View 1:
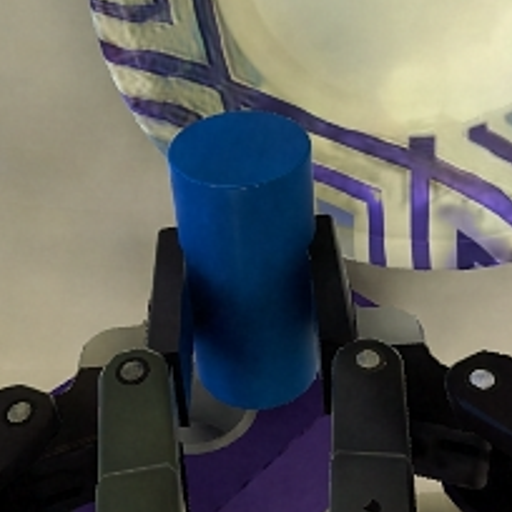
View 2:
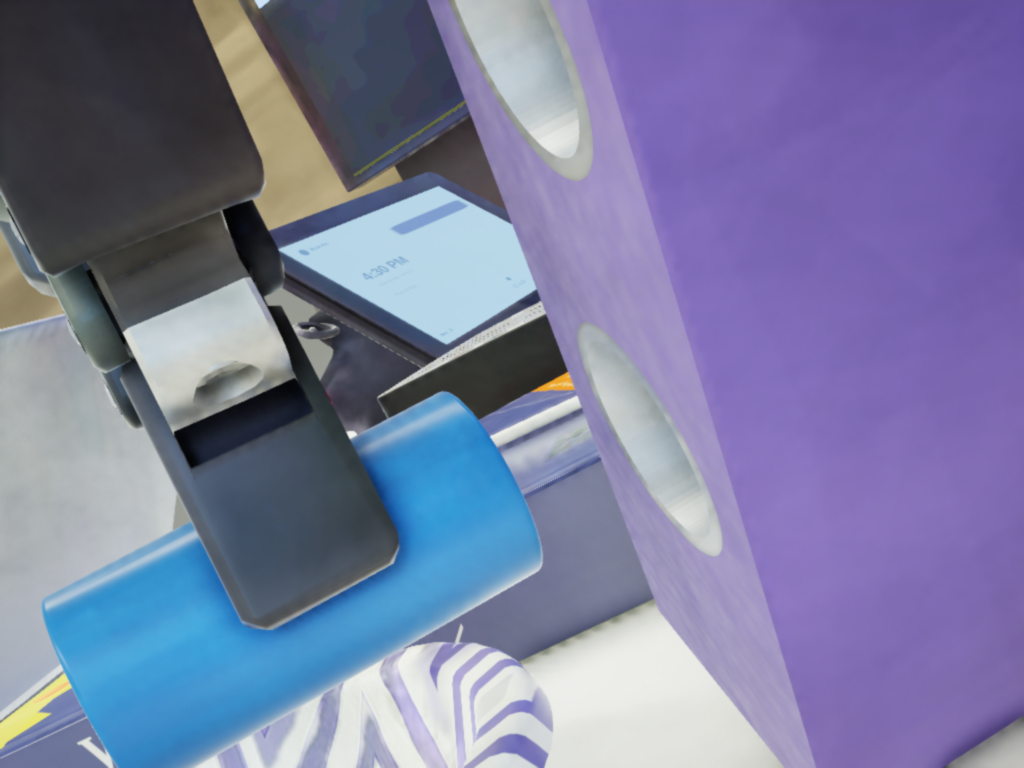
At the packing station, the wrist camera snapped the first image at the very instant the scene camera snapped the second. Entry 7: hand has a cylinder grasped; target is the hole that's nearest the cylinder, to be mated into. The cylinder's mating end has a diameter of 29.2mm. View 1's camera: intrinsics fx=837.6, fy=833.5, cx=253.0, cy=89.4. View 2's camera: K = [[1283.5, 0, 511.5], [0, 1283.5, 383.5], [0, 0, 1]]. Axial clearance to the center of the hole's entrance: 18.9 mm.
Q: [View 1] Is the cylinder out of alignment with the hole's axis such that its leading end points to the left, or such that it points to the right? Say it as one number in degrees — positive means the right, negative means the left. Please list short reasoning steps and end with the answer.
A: Leading end at (258, 361)
50 mm back along its center line: (241, 186)
If it were straight, that would be at (269, 185)
The difference has a component of 27.9 px to the left
At about 4.83 px/mm, that's 27.9 / 4.83 = 5.8 mm
Its rear end leans asin(5.8 / 50) = 7° that way, so its leading end points to the right
Final answer: 7
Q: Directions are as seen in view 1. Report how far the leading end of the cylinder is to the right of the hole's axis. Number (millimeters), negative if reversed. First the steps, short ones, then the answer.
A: Leading end at (258, 361), hole at (190, 394)
Gap along the axis ≈ 18.9 mm
Pushed straight in, it lands at (254, 417)
Its miss has a component of 65.4 px to the right
Scale that way ≈ 4.02 px/mm
Offset = 65.4 / 4.02 = 16.3 mm
Final answer: 16.3
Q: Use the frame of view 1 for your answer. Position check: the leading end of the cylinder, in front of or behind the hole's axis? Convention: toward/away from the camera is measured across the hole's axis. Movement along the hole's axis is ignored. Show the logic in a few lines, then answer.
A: View 1: leading end at (258, 361), hole at (190, 394)
View 2: leading end at (490, 479), hole at (646, 439)
Let g be the gap along the axis, d the offset away from view 1's camera, and s the offset to the right in view 1
s ≈ 16.3 mm
In view 1 it looks 7.3 mm out along the axis: 0.67 g + 0.74 d - 0.04 s = 7.3
In view 2 it looks 22.0 mm out along the axis: 0.98 g + 0.22 s = 22.0
Solving: g = 18.8 mm, d = -6.3 mm
Final answer: In front
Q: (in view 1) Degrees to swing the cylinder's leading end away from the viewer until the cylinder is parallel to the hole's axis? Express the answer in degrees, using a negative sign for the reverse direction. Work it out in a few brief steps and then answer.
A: Leading end at (258, 361)
50 mm back along its center line: (241, 186)
If it were straight, that would be at (269, 185)
The difference has a component of 0.6 px toward the viewer
At about 2.74 px/mm, that's 0.6 / 2.74 = 0.2 mm
Its rear end leans asin(0.2 / 50) = 0° that way
Final answer: 0
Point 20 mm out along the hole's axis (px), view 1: (190, 336)
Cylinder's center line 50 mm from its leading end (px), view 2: (167, 658)
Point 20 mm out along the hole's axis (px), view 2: (515, 514)
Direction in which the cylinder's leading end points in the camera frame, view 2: [0.85, -0.45, 0.26]
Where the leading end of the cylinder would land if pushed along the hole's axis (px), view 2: (604, 415)
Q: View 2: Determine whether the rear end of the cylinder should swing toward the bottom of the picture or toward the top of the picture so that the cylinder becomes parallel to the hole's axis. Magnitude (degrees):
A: Down, 1 deg
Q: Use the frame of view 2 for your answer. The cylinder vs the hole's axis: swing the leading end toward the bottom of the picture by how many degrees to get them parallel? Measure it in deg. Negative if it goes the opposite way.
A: -1
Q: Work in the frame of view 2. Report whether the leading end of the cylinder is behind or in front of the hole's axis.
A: Behind
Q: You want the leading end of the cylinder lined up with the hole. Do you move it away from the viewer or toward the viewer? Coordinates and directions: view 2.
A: Toward
